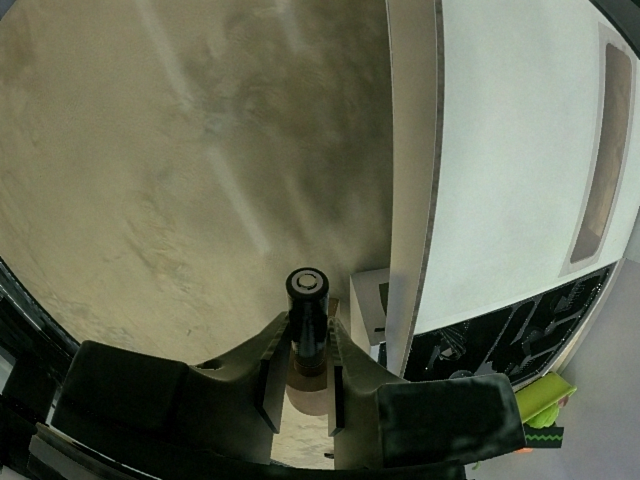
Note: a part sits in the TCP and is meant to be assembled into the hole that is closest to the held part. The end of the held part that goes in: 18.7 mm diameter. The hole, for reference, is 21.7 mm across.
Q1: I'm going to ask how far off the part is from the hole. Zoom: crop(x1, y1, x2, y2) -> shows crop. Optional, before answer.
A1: crop(270, 270, 420, 420)
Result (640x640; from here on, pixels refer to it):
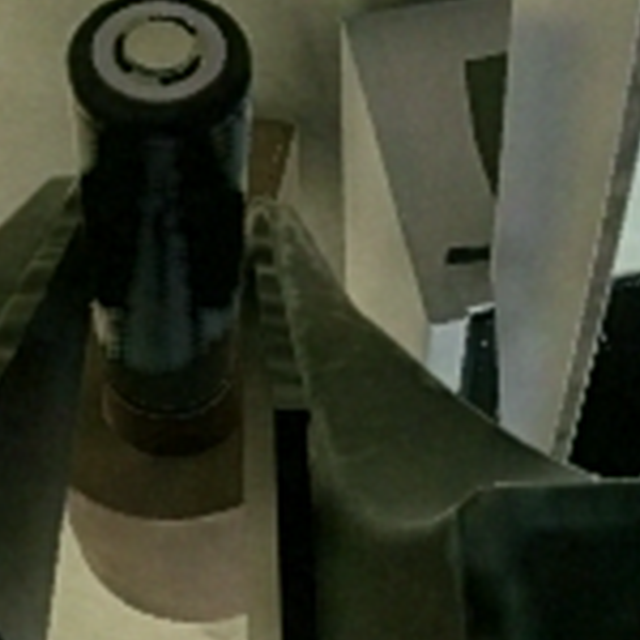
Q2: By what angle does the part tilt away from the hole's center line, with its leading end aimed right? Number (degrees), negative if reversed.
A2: -4
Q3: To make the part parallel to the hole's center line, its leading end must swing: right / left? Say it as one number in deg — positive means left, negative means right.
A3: -4
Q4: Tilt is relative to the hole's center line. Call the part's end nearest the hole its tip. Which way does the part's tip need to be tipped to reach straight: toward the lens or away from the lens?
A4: Toward the lens, by 6°.
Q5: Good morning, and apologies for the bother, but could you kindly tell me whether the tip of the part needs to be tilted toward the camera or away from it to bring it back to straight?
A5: Toward
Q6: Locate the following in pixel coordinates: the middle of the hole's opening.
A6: (176, 392)
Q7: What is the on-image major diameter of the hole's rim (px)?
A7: 149 px
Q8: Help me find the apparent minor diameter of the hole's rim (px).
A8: 124 px
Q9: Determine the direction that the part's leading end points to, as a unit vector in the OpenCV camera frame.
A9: [-0.02, 0.78, 0.63]
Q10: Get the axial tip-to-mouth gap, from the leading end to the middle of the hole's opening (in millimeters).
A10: 9 mm
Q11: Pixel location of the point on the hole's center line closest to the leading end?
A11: (170, 361)
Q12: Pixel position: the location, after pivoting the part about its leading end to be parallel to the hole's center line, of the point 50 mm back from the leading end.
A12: (121, 115)
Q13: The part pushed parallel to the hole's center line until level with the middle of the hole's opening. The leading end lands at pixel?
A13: (174, 394)
